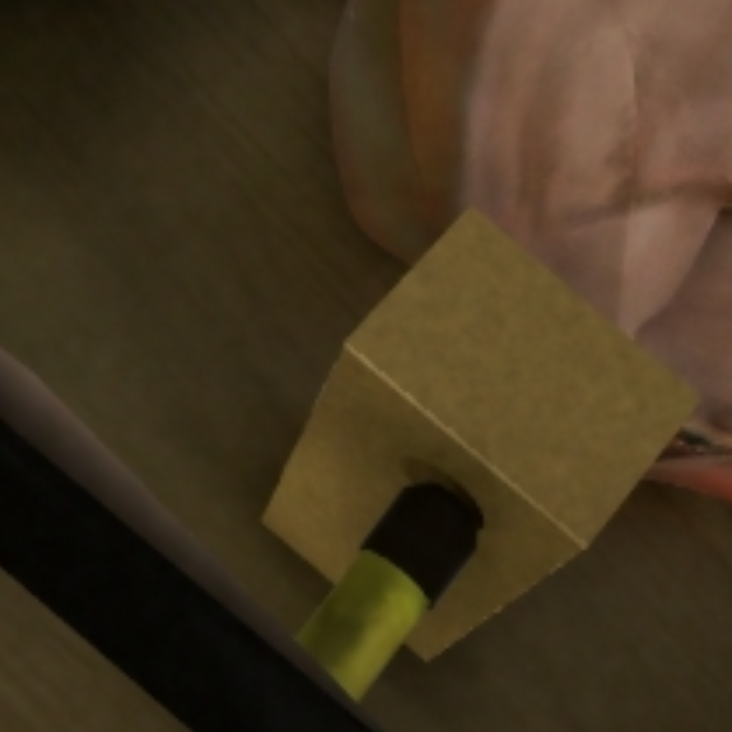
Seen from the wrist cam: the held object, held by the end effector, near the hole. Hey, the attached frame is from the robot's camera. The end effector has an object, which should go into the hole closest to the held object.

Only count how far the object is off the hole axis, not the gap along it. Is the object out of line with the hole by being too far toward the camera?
Yes
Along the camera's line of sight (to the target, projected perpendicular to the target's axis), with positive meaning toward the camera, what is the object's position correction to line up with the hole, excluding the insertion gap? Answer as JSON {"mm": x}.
{"mm": -7}
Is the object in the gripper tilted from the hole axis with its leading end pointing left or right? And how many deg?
0 degrees
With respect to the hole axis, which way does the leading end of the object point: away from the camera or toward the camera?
Toward
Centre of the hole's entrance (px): [442, 492]
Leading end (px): [452, 502]
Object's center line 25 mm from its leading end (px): [339, 638]
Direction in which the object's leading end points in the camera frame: [0.63, -0.73, 0.26]
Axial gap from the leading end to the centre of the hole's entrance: 3 mm
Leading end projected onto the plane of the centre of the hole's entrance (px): [466, 486]
